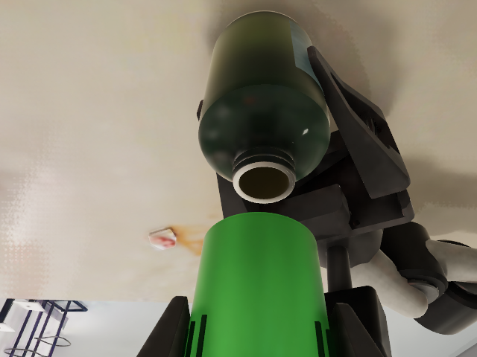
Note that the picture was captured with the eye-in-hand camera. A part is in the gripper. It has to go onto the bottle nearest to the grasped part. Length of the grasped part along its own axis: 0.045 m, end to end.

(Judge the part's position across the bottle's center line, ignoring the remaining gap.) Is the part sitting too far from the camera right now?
No

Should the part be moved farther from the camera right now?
Yes

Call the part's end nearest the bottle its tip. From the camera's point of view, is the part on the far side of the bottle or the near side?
The near side

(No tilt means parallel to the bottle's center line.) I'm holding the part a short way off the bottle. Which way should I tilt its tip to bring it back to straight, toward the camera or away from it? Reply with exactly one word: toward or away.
toward

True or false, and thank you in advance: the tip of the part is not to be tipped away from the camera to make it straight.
True

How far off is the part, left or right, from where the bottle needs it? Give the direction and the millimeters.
1.8 mm left

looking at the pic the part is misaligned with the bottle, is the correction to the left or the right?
to the right
